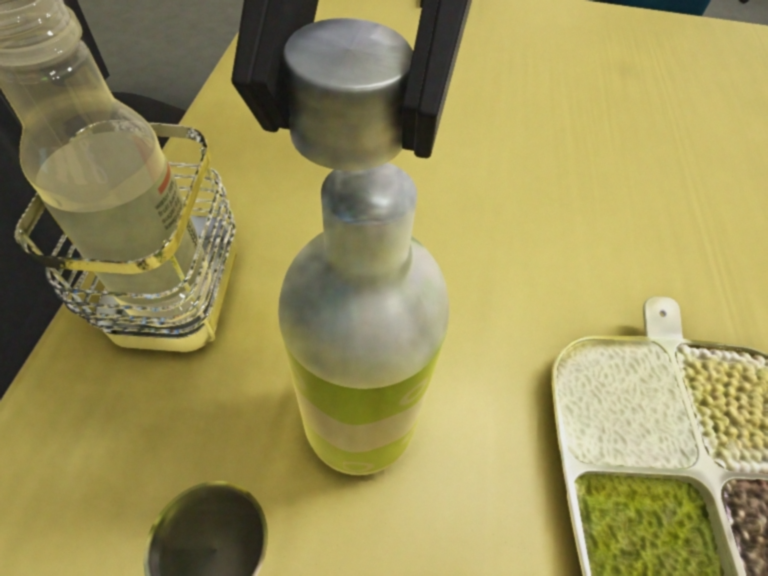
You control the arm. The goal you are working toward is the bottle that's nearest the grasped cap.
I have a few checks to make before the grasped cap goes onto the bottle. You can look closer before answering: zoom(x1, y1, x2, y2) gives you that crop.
zoom(210, 0, 520, 310)
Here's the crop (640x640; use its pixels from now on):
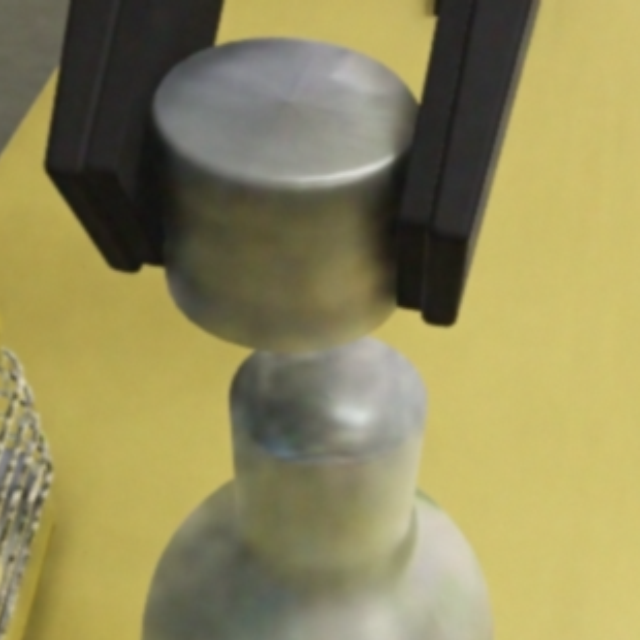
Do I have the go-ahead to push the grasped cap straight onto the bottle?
No. Move the grasped cap 5.7 mm right and 1.5 mm to the near side. Then push it straight on.
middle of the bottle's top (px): (328, 397)
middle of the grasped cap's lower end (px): (286, 280)
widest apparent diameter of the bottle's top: 200 px
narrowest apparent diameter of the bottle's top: 144 px
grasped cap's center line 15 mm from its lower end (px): (287, 166)
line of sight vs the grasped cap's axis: 53°
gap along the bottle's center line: 18.0 mm
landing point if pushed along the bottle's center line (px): (287, 387)
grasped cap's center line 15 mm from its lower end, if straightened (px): (285, 168)
